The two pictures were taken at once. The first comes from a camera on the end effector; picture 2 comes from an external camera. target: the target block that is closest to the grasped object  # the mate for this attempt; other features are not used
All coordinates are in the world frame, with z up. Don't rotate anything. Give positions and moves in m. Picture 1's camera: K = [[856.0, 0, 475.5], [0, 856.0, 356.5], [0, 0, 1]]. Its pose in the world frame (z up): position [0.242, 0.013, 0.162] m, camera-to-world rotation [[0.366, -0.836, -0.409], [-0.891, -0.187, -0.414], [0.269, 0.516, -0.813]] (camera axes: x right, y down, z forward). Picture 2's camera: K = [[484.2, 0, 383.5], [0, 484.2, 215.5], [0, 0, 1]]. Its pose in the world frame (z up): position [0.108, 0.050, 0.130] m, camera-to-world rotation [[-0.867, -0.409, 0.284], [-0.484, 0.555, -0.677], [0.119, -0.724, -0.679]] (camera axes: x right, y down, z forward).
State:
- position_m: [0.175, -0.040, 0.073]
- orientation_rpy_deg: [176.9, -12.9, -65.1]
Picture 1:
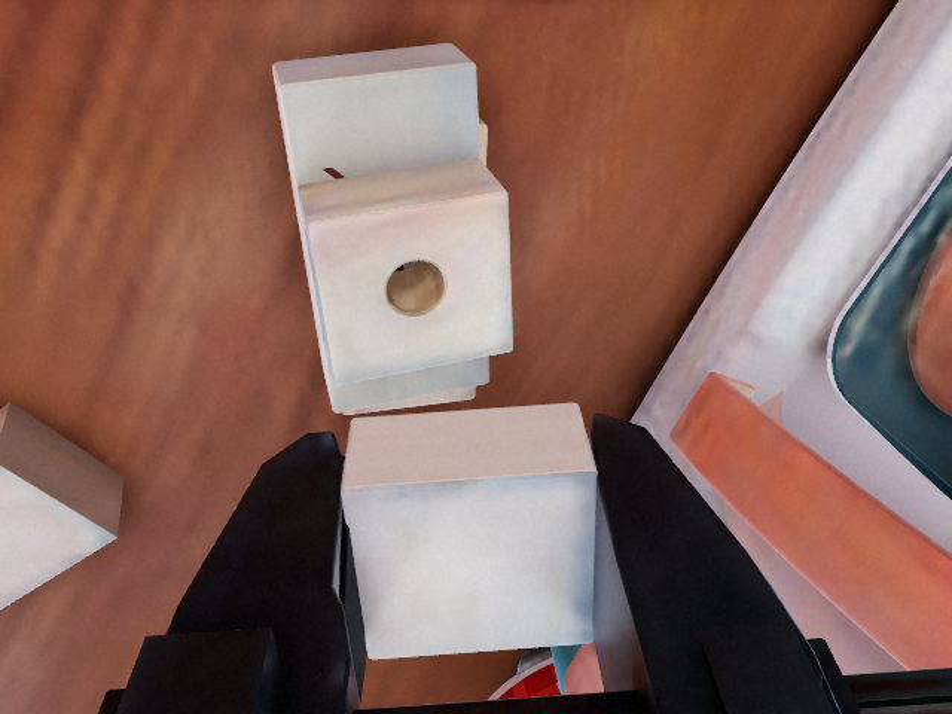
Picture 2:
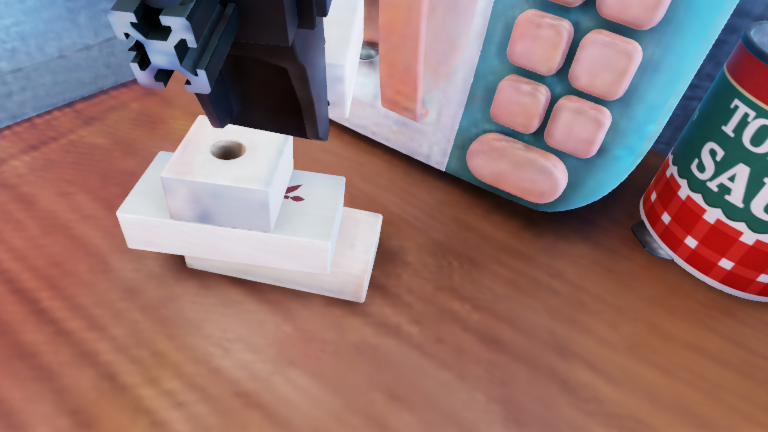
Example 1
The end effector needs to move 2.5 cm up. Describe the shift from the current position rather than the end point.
[0.000, 0.000, 0.025]
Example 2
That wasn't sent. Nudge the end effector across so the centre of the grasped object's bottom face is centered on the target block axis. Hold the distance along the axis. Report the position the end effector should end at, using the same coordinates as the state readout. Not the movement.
[0.192, -0.032, 0.073]
